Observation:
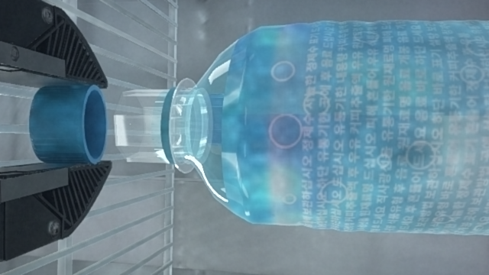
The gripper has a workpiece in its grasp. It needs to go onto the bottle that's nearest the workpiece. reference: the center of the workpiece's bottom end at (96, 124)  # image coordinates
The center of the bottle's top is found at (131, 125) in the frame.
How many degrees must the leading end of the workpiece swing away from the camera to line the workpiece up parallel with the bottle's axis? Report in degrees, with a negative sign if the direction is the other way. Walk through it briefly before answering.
Leading end at (96, 124)
20 mm back along its center line: (45, 125)
If it were straight, that would be at (51, 123)
The difference has a component of 7.1 px toward the camera
At about 1.58 px/mm, that's 7.1 / 1.58 = 4.5 mm
Its rear end leans asin(4.5 / 20) = 13° that way, so its leading end points away from the camera
Answer: -13
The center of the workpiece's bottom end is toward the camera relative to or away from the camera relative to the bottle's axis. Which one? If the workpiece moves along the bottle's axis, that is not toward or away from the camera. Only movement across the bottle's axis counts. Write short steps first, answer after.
Leading end at (96, 124), bottle at (131, 125)
Gap along the axis ≈ 22.7 mm
Pushed straight on, it lands at (149, 125)
Its miss has a component of 18.5 px away from the camera
Scale that way ≈ 1.15 px/mm
Offset = 18.5 / 1.15 = 16.1 mm
Answer: away
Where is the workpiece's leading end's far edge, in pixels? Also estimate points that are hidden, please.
(107, 124)
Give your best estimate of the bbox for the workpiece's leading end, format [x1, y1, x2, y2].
[82, 84, 107, 163]
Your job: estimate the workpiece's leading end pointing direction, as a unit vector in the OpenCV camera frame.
[1.00, -0.01, 0.03]
